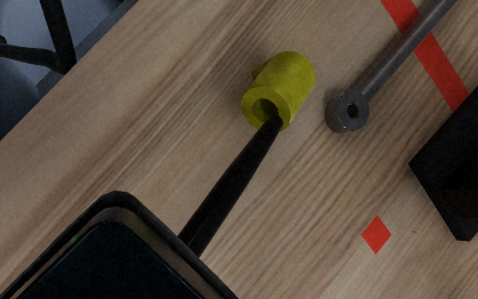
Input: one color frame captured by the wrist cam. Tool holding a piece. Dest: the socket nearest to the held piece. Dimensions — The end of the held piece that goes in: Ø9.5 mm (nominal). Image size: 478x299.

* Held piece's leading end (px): (276, 120)
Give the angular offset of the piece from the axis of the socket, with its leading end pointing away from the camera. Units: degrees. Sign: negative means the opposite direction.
+5
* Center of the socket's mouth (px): (265, 111)
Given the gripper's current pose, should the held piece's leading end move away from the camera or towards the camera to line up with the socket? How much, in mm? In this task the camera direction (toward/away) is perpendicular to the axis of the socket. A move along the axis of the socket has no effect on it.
Away, 4.5 mm
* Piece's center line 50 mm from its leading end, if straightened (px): (226, 192)
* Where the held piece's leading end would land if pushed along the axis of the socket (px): (281, 113)
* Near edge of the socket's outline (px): (271, 101)
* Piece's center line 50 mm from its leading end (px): (230, 186)
